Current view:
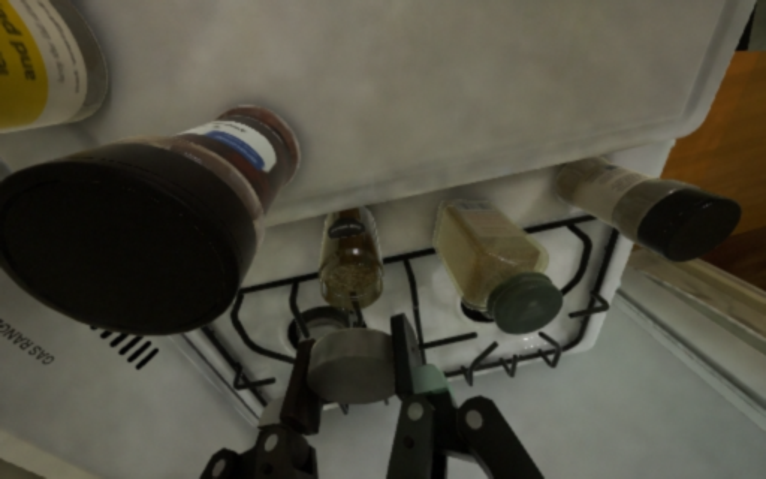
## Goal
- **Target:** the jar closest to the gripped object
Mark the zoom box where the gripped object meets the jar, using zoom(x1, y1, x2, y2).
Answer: zoom(220, 190, 450, 420)
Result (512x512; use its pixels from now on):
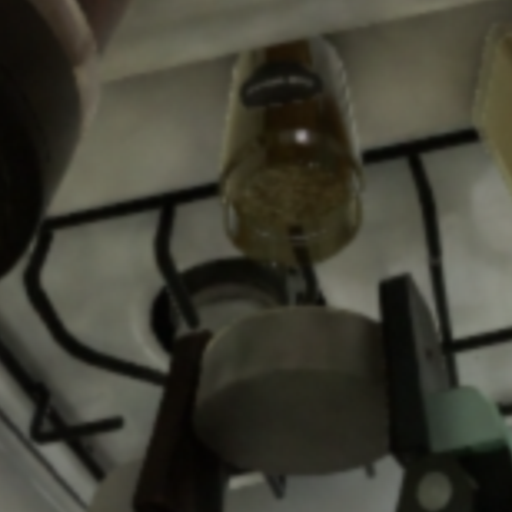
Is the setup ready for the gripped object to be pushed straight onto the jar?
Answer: No. Swing the gripped object's rear end 5° to the right and 5° toward the viewer, pivoting on its leading end. Move the gripped object 1.8 mm to the left and 4.4 mm toward the viewer. Then slide it straight on.
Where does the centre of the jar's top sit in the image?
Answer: (293,218)
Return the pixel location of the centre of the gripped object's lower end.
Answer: (307,366)
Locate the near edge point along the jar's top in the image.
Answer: (291,161)
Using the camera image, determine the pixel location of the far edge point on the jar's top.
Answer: (296,269)
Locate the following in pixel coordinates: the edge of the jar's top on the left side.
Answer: (221,222)
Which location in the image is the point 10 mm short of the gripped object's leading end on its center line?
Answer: (305,412)
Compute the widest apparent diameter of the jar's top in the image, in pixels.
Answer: 141
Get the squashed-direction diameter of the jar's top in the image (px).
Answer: 106
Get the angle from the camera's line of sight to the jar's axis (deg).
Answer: 41
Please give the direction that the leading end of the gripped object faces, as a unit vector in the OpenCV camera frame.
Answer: [-0.04, -0.59, 0.81]
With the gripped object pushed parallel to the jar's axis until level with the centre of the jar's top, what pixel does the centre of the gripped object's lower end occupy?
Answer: (300,229)
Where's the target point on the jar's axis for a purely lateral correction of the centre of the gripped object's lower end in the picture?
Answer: (298,354)
